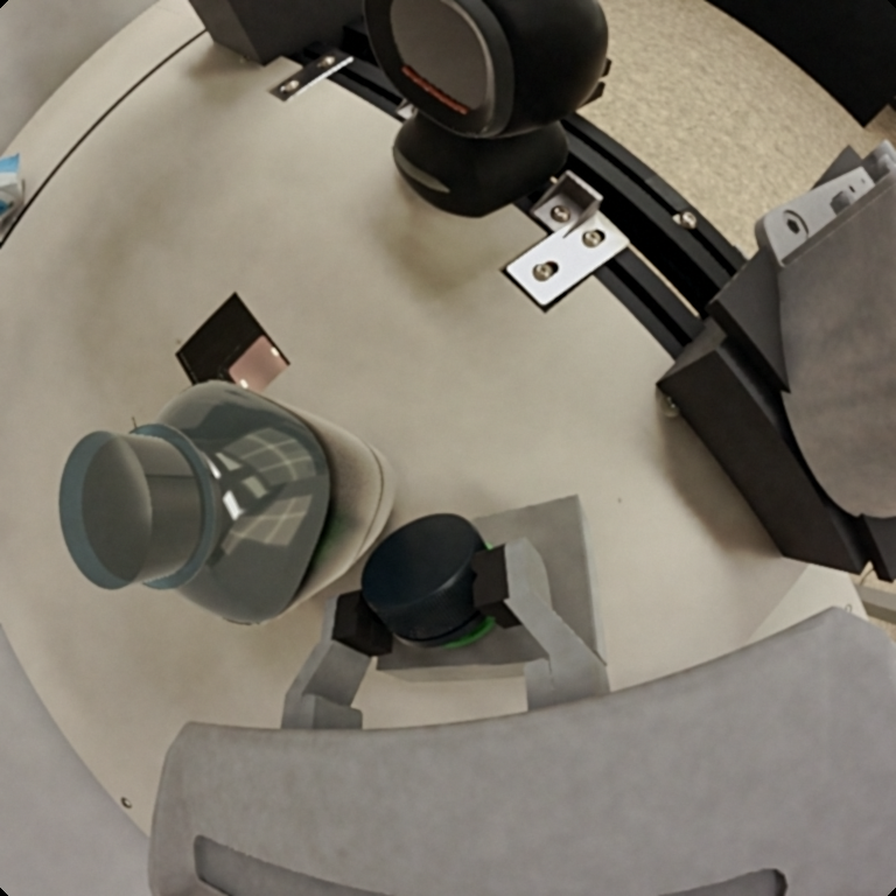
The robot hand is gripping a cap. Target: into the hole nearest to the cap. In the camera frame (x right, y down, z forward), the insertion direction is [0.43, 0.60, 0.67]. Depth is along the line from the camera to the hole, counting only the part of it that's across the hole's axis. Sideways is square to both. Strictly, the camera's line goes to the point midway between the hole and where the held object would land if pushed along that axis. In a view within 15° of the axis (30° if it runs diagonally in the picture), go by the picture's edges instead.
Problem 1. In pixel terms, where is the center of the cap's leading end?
(443, 596)
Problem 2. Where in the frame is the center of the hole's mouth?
(453, 590)
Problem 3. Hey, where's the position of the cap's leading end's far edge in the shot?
(412, 574)
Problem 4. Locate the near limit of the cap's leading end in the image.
(482, 622)
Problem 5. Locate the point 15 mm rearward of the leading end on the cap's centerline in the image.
(421, 564)
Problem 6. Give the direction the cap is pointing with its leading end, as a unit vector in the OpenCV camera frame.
[0.43, 0.80, 0.41]
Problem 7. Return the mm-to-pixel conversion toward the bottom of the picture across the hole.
2.5
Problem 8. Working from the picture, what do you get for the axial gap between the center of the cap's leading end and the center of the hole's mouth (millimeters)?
30 mm
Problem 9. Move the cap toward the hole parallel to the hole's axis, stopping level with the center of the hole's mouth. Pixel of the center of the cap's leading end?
(480, 623)
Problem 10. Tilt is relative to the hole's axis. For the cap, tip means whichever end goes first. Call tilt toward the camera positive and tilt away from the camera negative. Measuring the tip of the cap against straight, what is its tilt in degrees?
+14°
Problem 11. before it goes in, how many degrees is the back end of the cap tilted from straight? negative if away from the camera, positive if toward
-14°
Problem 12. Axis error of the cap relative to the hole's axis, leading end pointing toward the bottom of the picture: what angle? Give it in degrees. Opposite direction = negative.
12
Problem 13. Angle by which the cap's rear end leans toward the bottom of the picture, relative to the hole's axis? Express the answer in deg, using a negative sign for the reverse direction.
-12
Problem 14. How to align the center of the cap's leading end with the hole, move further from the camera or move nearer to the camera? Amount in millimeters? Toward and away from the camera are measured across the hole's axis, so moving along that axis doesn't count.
further, 18 mm
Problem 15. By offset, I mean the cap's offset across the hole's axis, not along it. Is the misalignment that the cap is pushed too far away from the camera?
No
